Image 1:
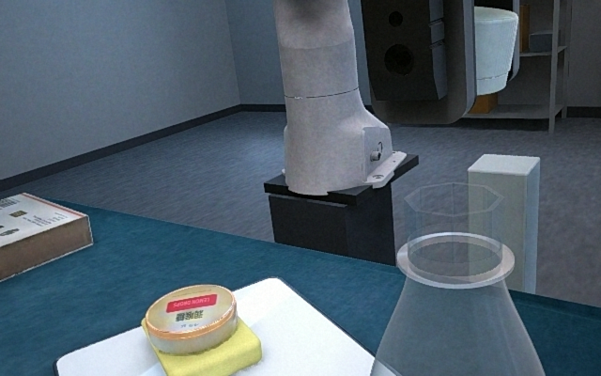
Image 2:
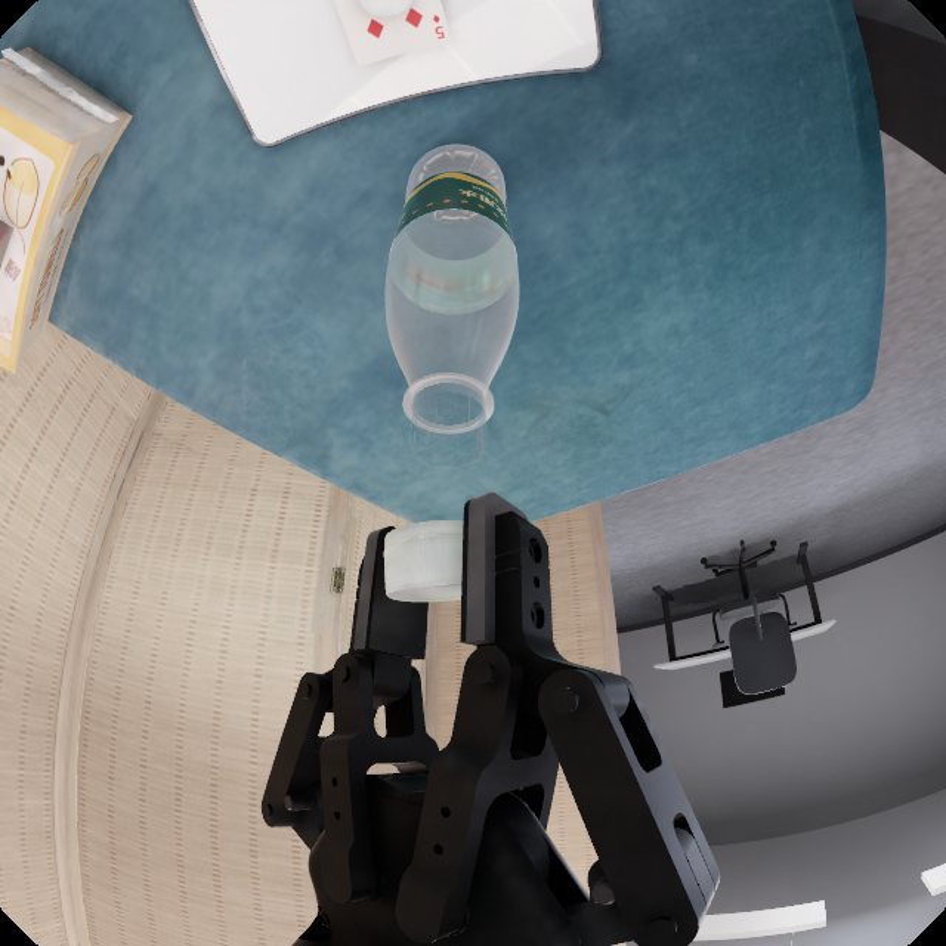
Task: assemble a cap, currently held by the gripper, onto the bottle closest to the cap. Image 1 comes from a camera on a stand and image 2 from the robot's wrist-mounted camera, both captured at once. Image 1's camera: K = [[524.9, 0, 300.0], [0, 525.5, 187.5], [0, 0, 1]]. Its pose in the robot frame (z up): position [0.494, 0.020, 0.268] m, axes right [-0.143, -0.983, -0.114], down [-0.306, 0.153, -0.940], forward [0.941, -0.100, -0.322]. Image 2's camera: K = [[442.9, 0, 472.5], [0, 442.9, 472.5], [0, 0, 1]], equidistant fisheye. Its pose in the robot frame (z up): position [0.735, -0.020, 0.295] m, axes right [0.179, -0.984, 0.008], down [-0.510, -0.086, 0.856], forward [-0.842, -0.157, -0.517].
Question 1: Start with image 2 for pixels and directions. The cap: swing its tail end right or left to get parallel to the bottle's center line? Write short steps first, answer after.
Leading end at [439, 536]
10 mm back along its center line: [441, 571]
If it were straight, that would be at [438, 570]
The difference has a component of 3.2 px right
At about 3.67 px/mm, that's 3.2 / 3.67 = 0.9 mm
Its tail end leans asin(0.9 / 10) = 5° that way, so its leading end points left
Final answer: left
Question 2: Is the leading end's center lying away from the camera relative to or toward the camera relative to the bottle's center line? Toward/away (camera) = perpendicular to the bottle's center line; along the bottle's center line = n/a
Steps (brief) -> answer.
Image 2: leading end at [439, 536], bottle at [447, 448]
Image 1: leading end at [440, 80], bottle at [452, 197]
Let g be the gap along the axis, d the offset away from image 2's camera, and s the offset to the right in image 2
s ≈ -1.5 mm
In image 2 it looks 24.6 mm out along the axis: 0.83 g + 0.56 d = 24.6
In image 1 it looks 29.3 mm out along the axis: 0.93 g - 0.31 d + 0.18 s = 29.3
Solving: g = 31.1 mm, d = -2.1 mm
Final answer: toward
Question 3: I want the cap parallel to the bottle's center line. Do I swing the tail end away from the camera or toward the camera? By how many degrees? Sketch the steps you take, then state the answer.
If it were straight, the cap would be seen about 67° from end-on
It's seen about 74° from end-on
Its tail end leans 74 - 67 = 7° away from the camera, so its leading end points toward the camera
Final answer: toward, 7°
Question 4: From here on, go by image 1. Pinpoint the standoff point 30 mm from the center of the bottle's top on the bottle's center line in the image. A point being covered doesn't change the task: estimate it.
[450, 84]
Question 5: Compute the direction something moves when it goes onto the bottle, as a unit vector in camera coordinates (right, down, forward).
[0.11, 0.94, 0.32]
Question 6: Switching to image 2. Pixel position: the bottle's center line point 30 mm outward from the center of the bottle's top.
[444, 535]
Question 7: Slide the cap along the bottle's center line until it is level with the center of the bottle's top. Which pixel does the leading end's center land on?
[442, 445]
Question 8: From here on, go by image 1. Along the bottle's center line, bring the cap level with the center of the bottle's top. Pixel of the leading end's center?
[444, 196]
